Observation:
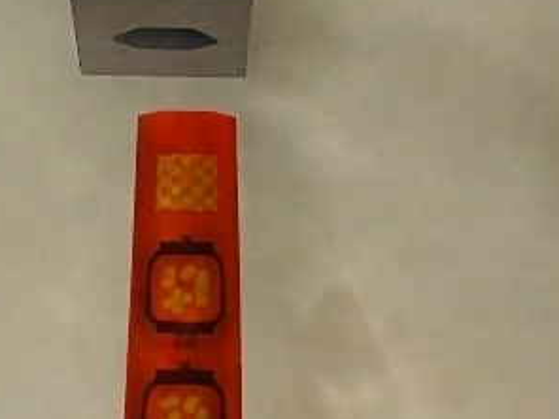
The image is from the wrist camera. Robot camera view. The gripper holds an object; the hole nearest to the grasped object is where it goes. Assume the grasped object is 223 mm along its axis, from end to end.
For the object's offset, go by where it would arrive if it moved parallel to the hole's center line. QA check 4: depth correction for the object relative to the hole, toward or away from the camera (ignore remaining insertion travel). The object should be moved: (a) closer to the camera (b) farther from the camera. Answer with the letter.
a
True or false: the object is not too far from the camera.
False
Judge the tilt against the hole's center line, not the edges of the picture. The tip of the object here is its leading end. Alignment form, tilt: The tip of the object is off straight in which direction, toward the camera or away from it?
The tip is off straight by 3° toward the camera.
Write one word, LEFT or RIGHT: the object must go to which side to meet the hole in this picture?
LEFT
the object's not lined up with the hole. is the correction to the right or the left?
to the left
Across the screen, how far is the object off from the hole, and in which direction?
6 mm to the right
